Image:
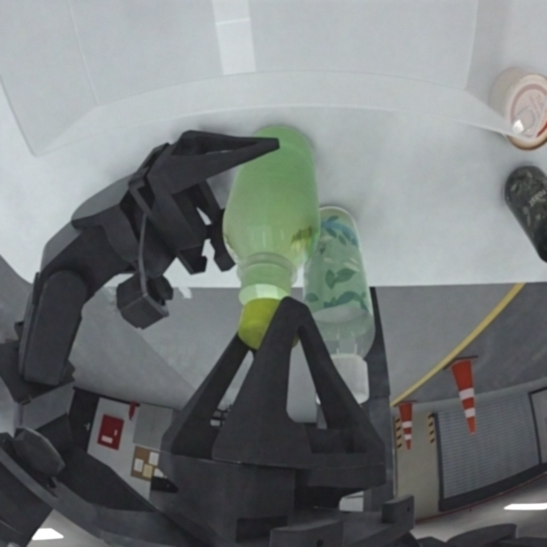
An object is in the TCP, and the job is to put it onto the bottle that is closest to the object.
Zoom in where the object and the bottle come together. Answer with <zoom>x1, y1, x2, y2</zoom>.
<zoom>200, 210, 340, 350</zoom>
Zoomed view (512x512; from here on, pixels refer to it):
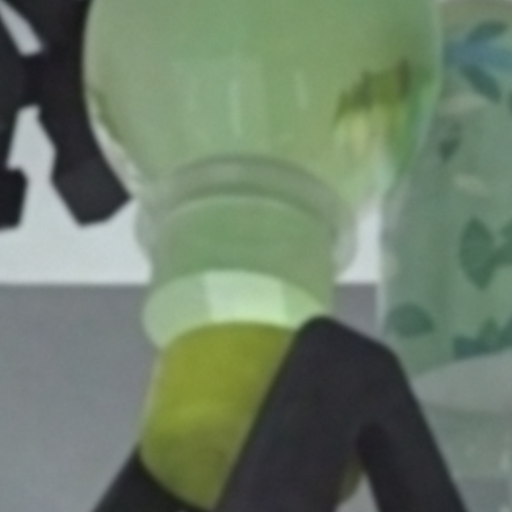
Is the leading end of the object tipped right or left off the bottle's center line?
Right
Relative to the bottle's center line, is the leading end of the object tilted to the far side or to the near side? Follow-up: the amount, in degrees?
3° to the far side
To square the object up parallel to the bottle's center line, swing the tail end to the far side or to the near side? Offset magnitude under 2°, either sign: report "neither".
Far side
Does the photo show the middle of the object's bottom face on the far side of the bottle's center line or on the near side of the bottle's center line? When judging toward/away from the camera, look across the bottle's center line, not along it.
Far side
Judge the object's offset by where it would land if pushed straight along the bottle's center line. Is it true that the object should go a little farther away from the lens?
No
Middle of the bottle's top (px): [236, 327]
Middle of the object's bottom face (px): [263, 387]
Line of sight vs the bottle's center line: 57°
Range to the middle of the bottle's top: 13.8 cm
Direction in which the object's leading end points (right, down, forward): [0.14, -0.74, 0.66]
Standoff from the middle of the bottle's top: 6 mm
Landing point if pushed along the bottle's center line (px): [266, 351]
